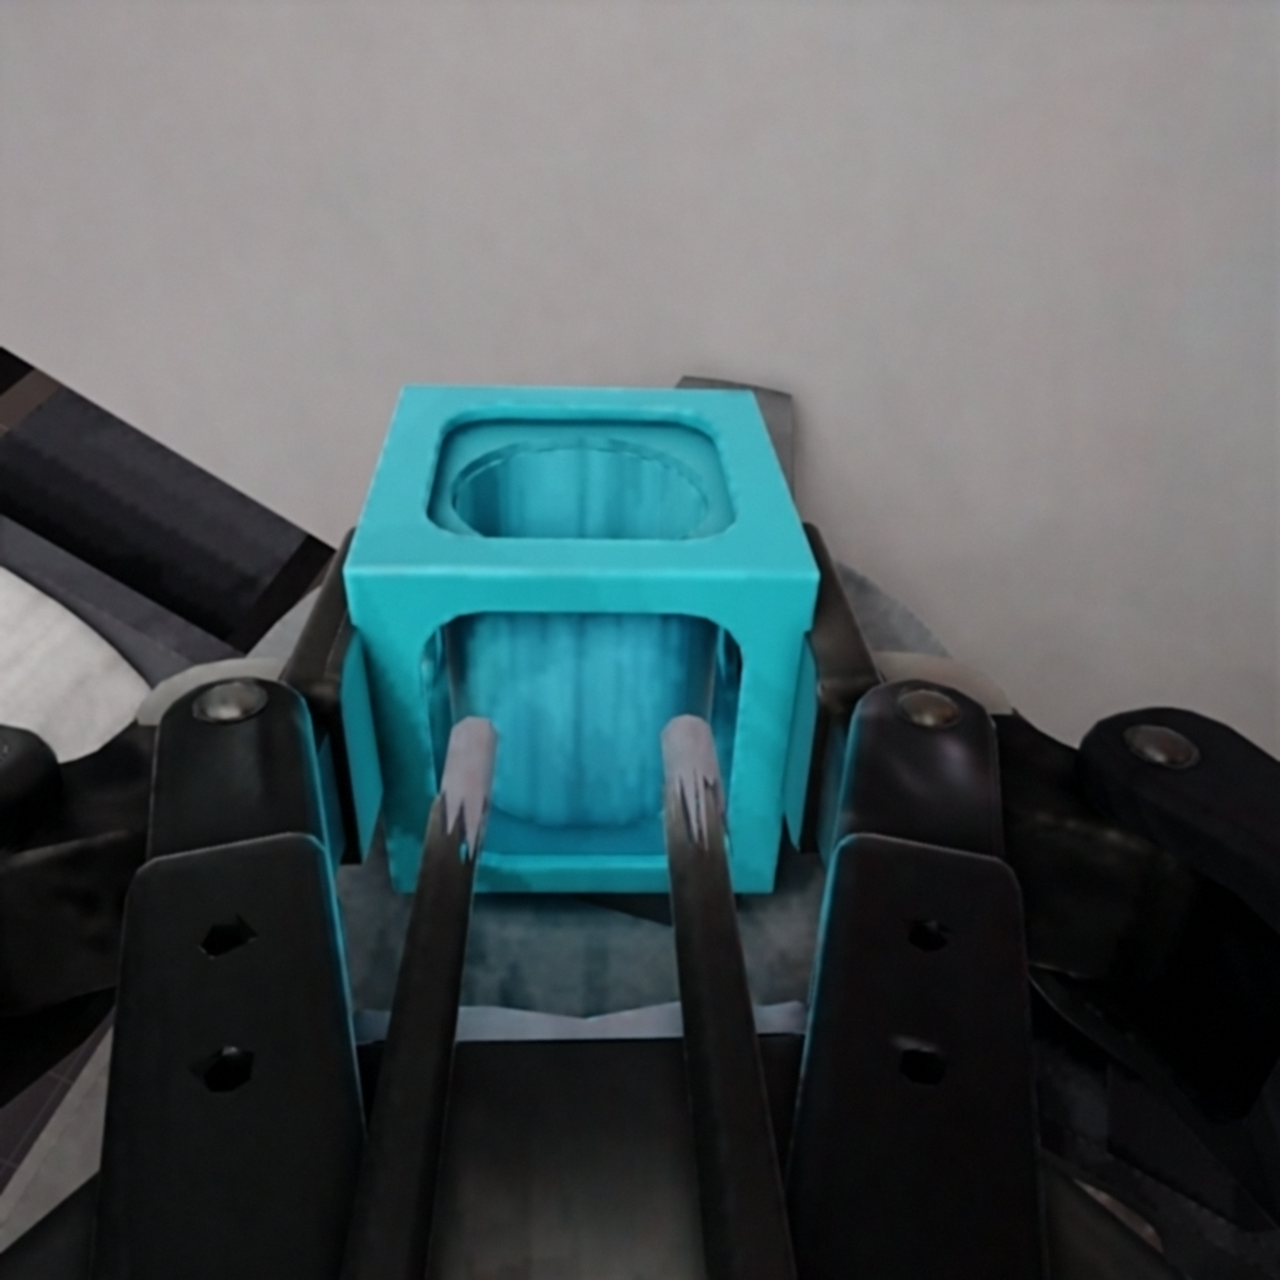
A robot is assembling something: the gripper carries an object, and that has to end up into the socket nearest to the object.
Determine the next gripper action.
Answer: Tilt the object's tail end 12° to the near side, pivoting on its leading end. Turn it 18° clockwise, as seen from its tail end. Move the object 3.4 mm right and 7.5 mm to the far side. Then slide it straight in.

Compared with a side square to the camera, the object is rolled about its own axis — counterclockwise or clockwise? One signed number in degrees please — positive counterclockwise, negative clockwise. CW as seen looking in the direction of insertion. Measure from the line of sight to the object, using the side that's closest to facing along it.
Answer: 1

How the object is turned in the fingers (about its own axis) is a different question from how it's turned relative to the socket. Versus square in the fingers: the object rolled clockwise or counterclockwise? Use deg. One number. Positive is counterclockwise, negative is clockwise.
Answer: 1
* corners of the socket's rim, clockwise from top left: [508, 610], [790, 670], [730, 943], [388, 856]
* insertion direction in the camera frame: [-0.03, 0.68, 0.73]
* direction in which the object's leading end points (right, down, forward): [-0.03, 0.82, 0.58]
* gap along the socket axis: 7.7 mm
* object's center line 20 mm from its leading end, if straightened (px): [580, 668]
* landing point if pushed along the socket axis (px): [582, 798]
